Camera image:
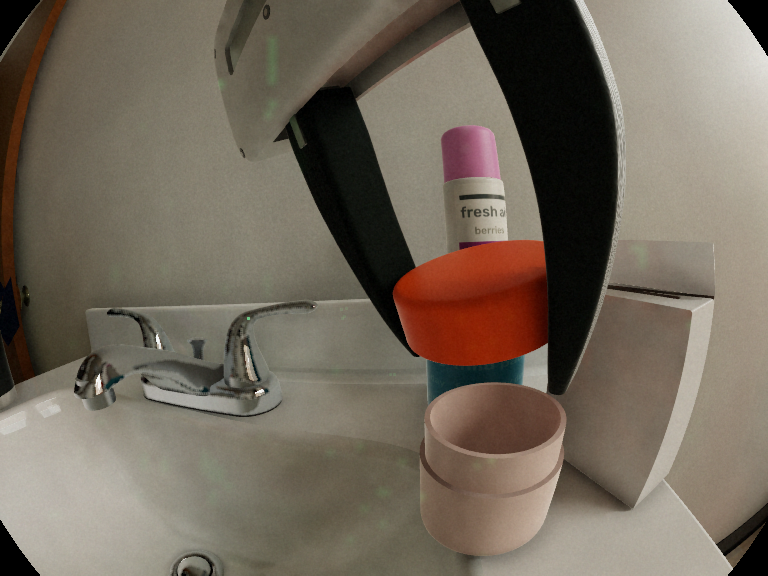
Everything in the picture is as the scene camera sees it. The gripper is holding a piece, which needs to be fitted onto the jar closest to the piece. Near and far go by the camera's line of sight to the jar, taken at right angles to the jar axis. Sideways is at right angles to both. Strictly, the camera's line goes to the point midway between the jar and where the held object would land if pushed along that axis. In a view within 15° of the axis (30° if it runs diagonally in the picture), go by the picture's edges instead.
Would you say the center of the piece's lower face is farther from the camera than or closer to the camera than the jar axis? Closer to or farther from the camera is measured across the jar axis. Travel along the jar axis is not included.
Farther
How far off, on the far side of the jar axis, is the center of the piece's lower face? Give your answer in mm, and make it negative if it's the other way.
2.4
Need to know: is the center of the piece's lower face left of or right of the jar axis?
Left
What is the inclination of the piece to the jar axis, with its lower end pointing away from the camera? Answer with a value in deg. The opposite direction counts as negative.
13
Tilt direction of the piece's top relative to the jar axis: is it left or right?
Left
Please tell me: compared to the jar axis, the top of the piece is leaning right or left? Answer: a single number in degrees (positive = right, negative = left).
-10
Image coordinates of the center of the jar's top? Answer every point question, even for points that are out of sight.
(496, 413)
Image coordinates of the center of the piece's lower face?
(488, 315)
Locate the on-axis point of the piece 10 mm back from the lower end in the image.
(482, 287)
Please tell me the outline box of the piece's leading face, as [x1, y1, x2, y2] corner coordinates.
[407, 282, 572, 366]
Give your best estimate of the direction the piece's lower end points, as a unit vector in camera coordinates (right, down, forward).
[0.30, 0.92, 0.27]
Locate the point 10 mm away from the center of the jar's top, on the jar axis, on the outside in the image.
(497, 388)
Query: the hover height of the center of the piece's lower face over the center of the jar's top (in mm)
34.6
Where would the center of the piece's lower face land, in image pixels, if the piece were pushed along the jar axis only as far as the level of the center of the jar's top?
(485, 409)
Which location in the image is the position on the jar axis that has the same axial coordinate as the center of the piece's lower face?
(500, 317)
